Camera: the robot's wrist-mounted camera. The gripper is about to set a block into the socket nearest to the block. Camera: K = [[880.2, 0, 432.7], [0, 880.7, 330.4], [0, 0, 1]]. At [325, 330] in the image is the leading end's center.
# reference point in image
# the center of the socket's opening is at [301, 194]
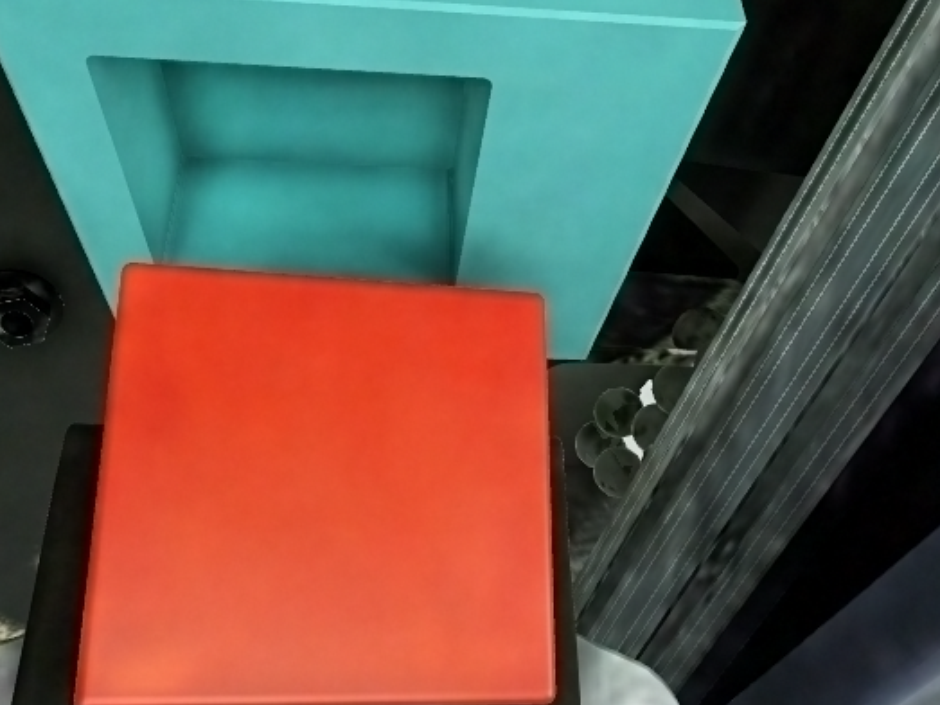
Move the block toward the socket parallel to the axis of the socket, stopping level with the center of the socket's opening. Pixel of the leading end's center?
[333, 214]
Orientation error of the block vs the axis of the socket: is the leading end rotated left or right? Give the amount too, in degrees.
Left, 2°
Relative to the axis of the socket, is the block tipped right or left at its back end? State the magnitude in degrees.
Right, 2°
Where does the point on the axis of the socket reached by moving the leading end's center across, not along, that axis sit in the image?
[290, 312]
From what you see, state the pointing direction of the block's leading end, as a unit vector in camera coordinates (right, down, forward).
[0.01, -0.96, 0.27]
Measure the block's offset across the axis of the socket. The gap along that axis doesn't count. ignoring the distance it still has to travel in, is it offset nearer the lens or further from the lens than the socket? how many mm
further from the lens, 3.8 mm
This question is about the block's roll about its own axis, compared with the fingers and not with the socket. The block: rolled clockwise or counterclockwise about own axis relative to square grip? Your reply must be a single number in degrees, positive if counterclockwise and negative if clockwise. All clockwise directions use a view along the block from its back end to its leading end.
-6
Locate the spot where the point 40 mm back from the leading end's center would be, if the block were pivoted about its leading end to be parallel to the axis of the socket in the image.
[304, 640]
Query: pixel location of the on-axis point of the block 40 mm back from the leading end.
[312, 646]
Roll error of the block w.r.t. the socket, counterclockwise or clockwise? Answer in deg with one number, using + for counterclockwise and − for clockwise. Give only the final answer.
-7
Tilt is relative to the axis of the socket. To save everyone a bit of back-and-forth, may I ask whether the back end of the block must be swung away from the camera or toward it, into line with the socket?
Toward
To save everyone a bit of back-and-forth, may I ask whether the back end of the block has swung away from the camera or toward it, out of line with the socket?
Away
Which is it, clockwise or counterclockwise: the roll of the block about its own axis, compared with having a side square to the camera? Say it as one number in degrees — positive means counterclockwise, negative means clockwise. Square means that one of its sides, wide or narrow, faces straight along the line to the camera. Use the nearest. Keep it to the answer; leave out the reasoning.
-4
